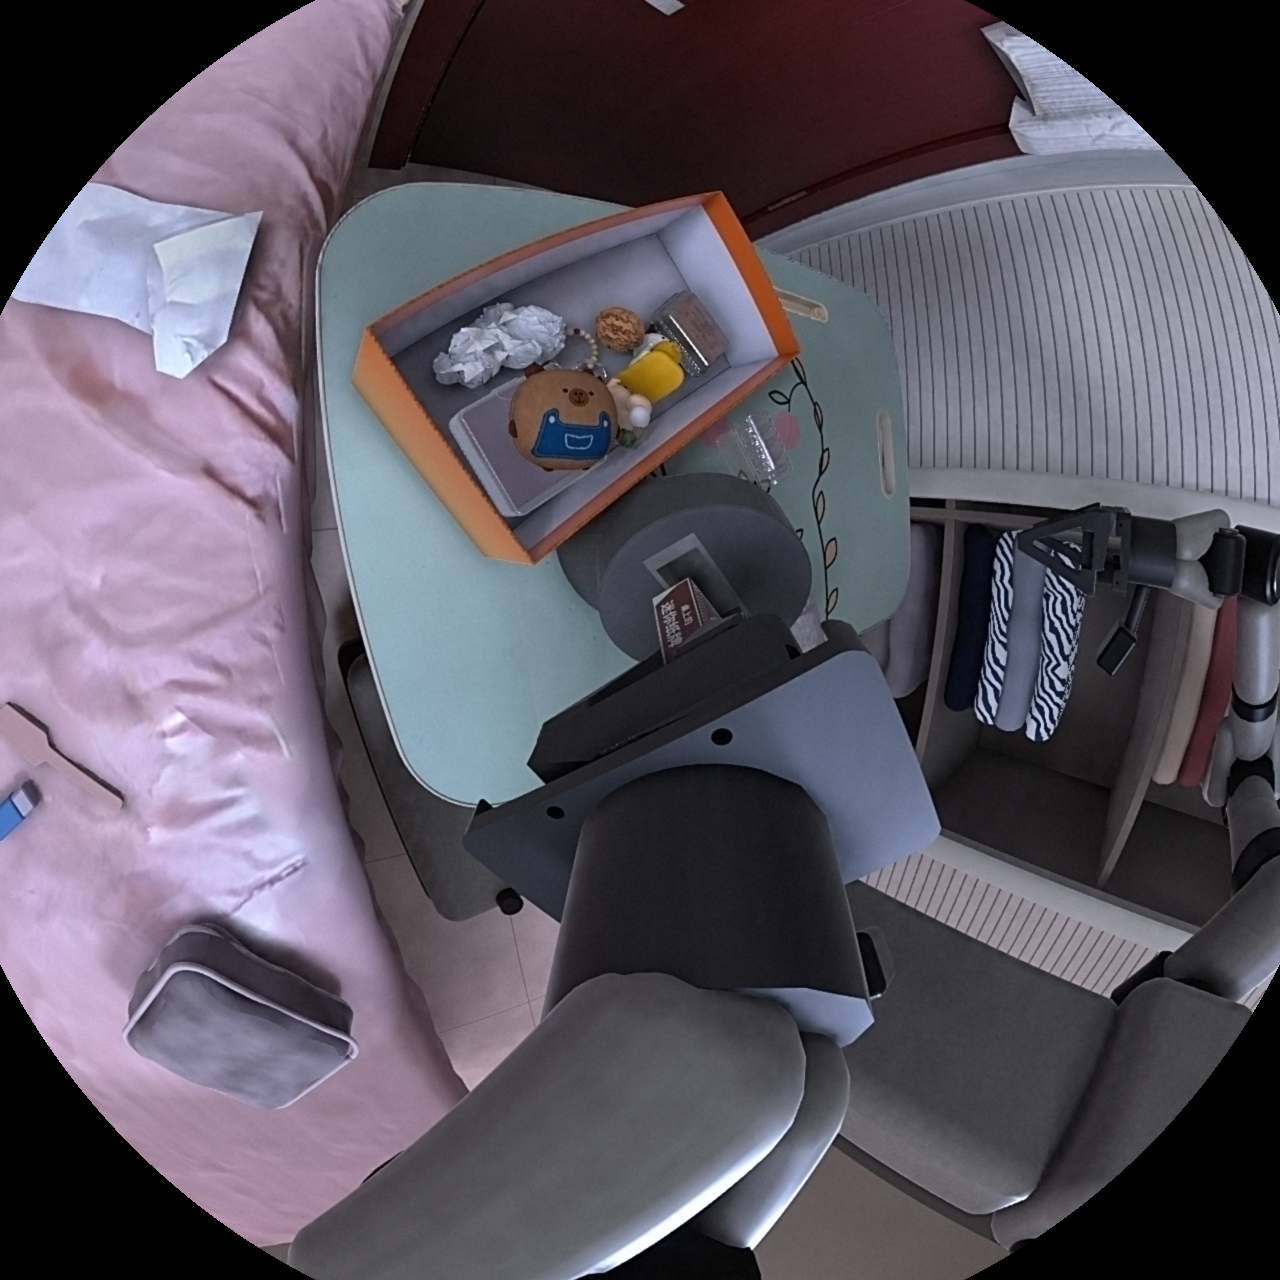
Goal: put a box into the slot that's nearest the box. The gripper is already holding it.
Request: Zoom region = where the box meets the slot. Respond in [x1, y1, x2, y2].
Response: [590, 490, 830, 730]
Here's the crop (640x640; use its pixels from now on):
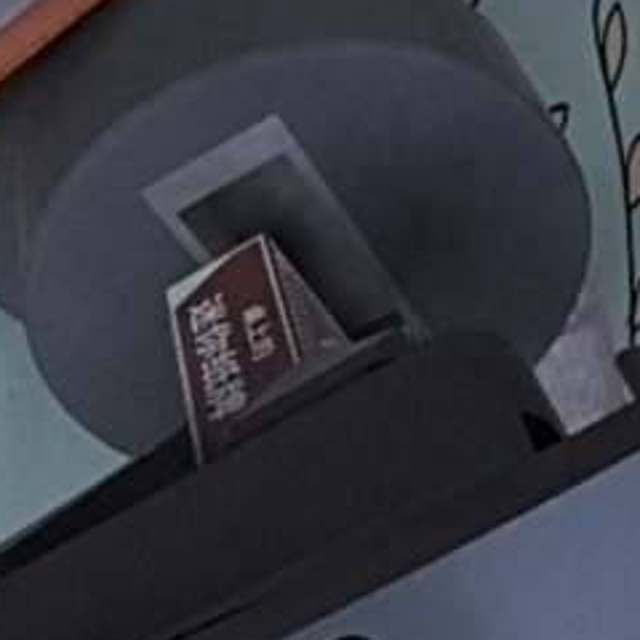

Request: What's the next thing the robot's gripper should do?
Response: Shift the box 5.4 mm right and 4.5 mm away from the camera. Then guide it straight in.

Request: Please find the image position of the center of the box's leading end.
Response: [307, 373]

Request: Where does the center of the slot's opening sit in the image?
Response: [316, 295]

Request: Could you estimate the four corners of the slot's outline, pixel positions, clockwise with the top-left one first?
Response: [175, 213], [284, 150], [436, 367], [341, 415]

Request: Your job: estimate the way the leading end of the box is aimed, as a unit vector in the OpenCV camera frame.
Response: [-0.10, -0.68, 0.72]

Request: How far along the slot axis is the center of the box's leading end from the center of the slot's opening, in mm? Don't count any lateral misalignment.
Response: 22.9 mm

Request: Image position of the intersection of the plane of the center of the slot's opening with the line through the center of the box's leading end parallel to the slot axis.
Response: [283, 286]
